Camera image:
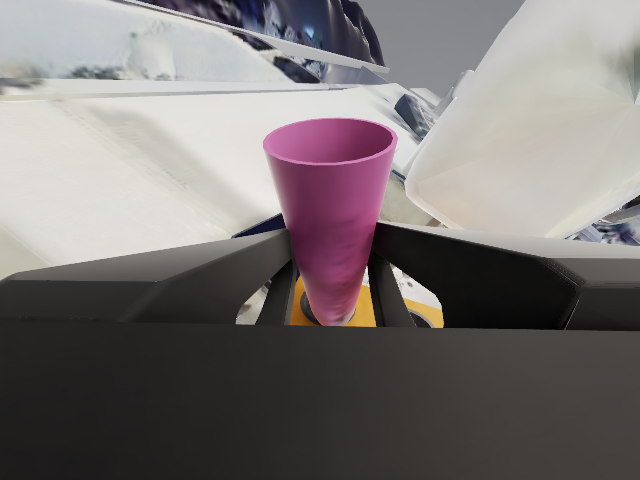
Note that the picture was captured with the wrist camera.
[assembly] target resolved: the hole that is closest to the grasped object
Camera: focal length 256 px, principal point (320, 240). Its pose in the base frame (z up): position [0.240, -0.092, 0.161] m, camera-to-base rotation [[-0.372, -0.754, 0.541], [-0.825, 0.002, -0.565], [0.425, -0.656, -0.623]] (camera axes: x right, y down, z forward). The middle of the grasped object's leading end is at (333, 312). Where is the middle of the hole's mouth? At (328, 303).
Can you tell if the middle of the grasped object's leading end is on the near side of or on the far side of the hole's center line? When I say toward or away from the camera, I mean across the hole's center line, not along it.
near side
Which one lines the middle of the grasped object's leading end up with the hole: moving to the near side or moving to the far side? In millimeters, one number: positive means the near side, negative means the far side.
-8.4
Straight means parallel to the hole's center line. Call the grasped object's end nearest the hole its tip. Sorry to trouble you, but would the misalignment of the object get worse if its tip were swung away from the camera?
Yes
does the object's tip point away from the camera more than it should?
yes
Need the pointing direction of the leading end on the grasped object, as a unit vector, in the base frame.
[-0.23, -0.40, -0.89]
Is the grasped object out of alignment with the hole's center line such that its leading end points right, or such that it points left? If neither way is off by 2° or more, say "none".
right
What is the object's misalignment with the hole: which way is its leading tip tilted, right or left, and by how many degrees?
Right, 7 degrees
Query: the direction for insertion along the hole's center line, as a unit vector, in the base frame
[-0.25, -0.25, -0.94]
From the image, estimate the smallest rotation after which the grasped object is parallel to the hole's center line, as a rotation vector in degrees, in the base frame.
[9, 0, -2]
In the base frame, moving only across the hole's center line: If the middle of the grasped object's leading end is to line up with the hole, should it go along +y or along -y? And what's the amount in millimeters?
2.5 mm -y
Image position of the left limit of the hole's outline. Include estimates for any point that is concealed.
(304, 298)
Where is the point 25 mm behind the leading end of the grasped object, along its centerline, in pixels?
(332, 279)
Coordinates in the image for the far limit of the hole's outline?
(331, 286)
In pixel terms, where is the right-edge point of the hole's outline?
(351, 308)
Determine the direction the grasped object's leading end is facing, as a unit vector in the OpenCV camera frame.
[0.04, 0.76, 0.65]
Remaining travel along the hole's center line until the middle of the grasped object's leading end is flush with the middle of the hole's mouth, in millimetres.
3.9 mm
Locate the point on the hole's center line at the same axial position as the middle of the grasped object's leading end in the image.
(328, 298)
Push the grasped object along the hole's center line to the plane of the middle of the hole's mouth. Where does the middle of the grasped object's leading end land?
(332, 317)
